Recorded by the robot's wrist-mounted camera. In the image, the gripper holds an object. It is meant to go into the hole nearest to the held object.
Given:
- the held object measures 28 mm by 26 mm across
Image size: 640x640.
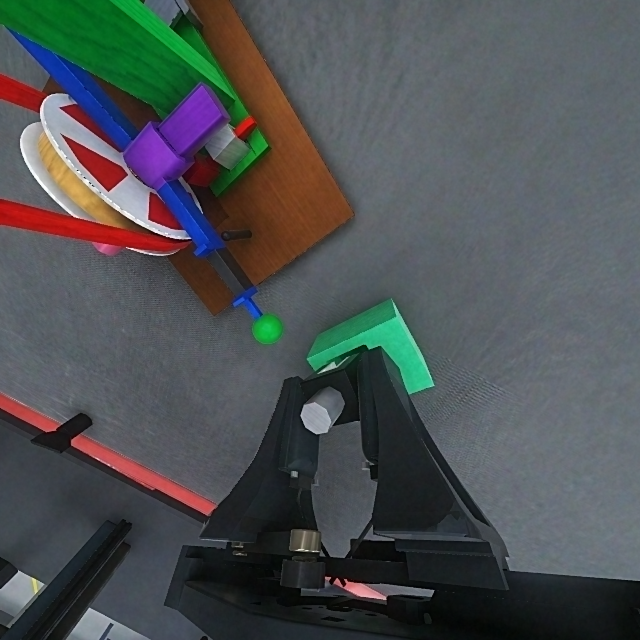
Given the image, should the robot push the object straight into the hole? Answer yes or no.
No. Tilt the object's back end 15 deg right and 10 deg farther from the camera, pivoting on its leading end. Turn it 2 deg counterclockwise, as seen from its back end. Move the object 3 mm right and 1 mm closer to the camera. Then push it straight in.
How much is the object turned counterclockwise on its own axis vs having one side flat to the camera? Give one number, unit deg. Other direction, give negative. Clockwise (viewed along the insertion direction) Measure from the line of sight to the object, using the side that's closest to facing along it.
-28
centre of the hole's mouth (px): (355, 369)
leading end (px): (349, 378)
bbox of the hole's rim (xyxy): [325, 343, 386, 393]
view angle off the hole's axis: 33 deg
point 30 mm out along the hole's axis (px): (351, 401)
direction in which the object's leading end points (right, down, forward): [0.43, -0.15, 0.89]
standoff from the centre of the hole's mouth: 9 mm
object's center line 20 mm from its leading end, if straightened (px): (346, 400)
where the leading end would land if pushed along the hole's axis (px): (351, 370)
